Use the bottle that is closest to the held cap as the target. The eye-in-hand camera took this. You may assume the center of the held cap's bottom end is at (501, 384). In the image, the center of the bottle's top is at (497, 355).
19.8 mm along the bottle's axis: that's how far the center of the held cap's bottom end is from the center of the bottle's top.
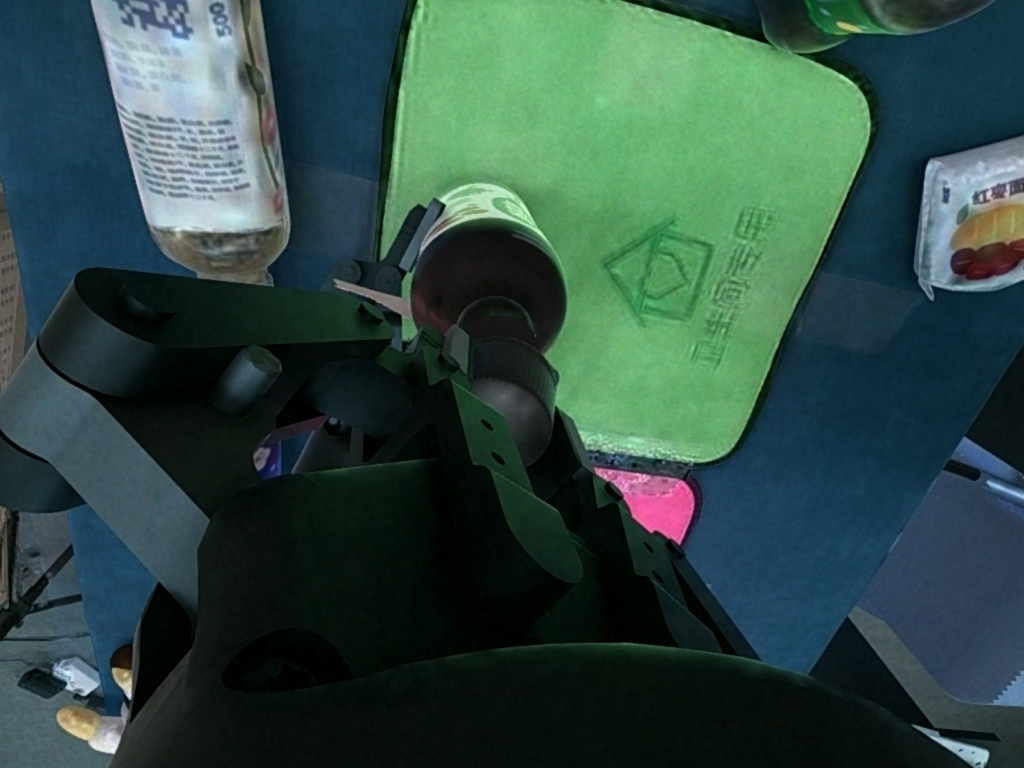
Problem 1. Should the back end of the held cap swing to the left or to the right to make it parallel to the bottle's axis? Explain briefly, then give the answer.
Leading end at (501, 384)
10 mm back along its center line: (497, 402)
If it were straight, that would be at (504, 400)
The difference has a component of 7.3 px to the left
At about 3.55 px/mm, that's 7.3 / 3.55 = 2.1 mm
Its back end leans asin(2.1 / 10) = 12° that way, so its leading end points to the right
Final answer: Right
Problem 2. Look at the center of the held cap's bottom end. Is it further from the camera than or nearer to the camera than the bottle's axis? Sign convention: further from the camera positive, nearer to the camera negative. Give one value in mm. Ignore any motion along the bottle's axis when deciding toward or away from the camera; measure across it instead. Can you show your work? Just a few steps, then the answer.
Leading end at (501, 384), bottle at (497, 355)
Gap along the axis ≈ 19.8 mm
Pushed straight on, it lands at (496, 357)
Its miss has a component of 1.6 px further from the camera
Scale that way ≈ 2.78 px/mm
Offset = 1.6 / 2.78 = 0.6 mm
Final answer: 0.6
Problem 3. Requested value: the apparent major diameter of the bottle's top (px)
84 px
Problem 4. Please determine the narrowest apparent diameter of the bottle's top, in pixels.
77 px
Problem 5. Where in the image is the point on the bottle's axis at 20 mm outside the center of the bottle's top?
(502, 382)
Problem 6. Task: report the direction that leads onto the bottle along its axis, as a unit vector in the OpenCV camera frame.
[-0.09, -0.45, 0.89]
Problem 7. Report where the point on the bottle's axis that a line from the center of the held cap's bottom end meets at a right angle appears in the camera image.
(502, 382)
